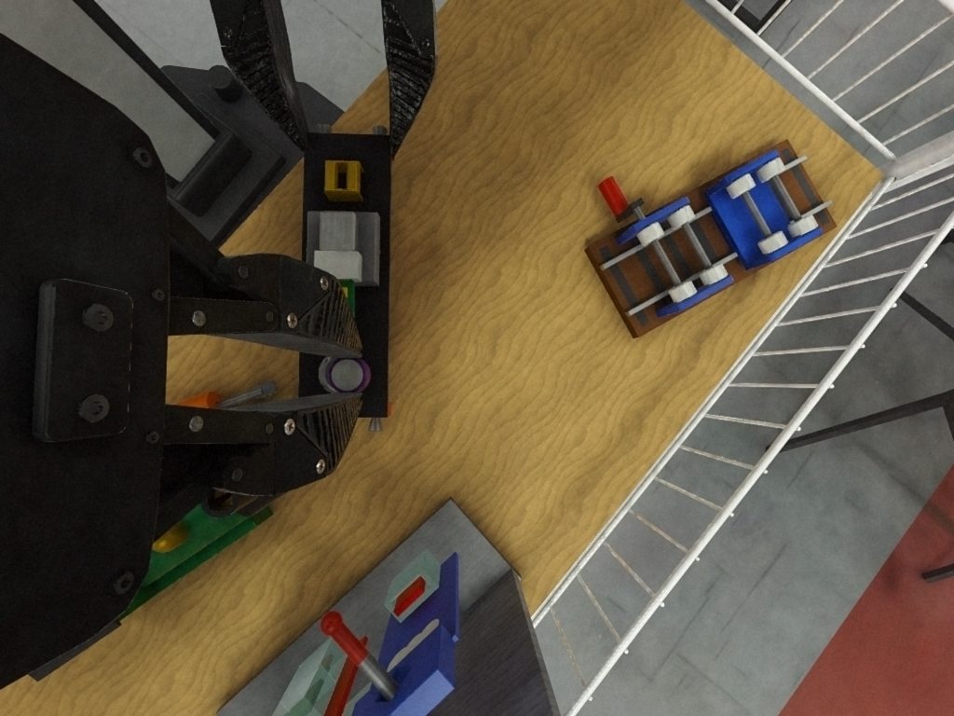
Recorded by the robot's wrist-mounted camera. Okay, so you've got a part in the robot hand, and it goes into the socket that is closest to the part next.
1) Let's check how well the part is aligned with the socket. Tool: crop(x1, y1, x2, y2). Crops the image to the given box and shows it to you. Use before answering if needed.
crop(270, 290, 410, 430)
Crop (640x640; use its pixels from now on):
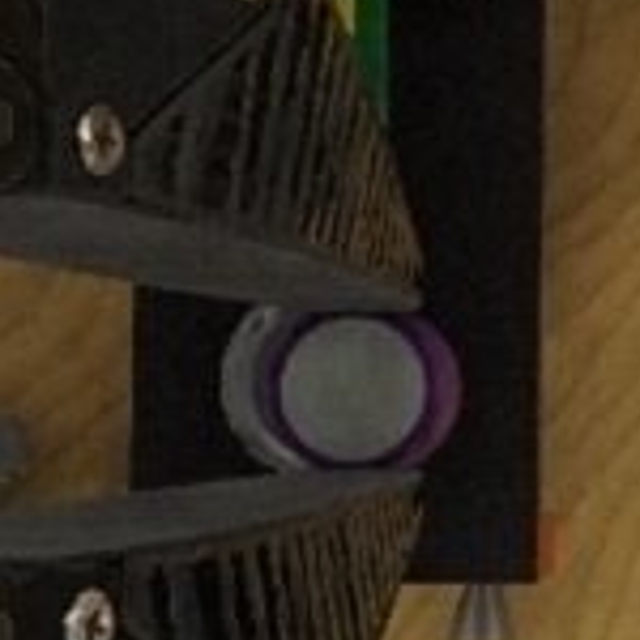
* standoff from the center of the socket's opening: 16 mm
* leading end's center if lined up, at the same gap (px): [281, 379]
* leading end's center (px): [376, 389]
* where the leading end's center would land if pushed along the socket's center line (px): [410, 390]
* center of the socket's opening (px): [321, 380]
